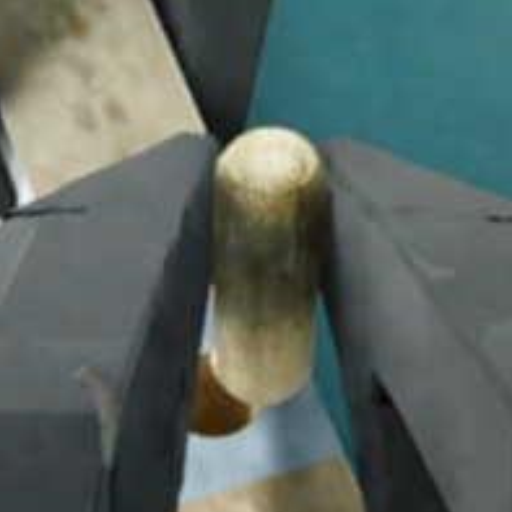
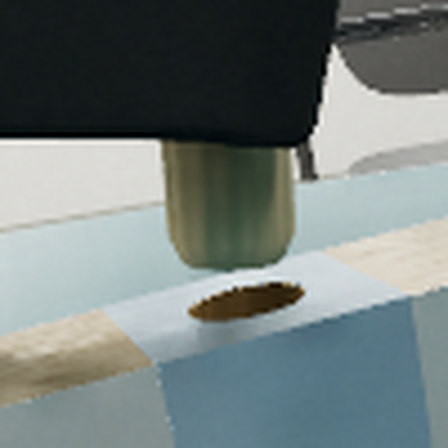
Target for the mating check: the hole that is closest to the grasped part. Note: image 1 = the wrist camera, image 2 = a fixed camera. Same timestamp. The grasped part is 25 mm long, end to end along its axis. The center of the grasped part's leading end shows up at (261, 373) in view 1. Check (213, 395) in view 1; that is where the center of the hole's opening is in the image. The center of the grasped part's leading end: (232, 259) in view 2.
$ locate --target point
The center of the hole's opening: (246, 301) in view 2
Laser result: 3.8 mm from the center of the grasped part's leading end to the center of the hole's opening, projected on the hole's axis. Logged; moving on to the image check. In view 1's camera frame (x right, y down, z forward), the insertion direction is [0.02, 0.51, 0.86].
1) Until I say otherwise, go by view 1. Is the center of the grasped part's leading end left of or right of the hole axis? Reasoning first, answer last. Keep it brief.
Leading end at (261, 373), hole at (213, 395)
Gap along the axis ≈ 3.8 mm
Pushed straight in, it lands at (260, 396)
Its miss has a component of 47.4 px right
Scale that way ≈ 12.35 px/mm
Offset = 47.4 / 12.35 = 3.8 mm
Answer: right

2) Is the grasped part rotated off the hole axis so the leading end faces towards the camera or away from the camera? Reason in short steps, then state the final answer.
Leading end at (261, 373)
20 mm back along its center line: (269, 205)
If it were straight, that would be at (269, 236)
The difference has a component of 32.7 px away from the camera
At about 11.47 px/mm, that's 32.7 / 11.47 = 2.9 mm
Its top leans asin(2.9 / 20) = 8° that way, so its leading end points towards the camera
Answer: towards

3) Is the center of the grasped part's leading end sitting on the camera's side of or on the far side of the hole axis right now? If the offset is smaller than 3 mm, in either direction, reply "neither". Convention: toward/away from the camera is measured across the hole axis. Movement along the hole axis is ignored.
neither
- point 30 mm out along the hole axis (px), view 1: (216, 186)
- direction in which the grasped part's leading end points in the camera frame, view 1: [0.01, 0.62, 0.78]
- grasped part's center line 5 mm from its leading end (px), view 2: (228, 179)
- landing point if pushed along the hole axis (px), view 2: (243, 318)

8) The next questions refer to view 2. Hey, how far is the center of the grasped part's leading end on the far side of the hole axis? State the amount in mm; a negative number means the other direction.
-3.8
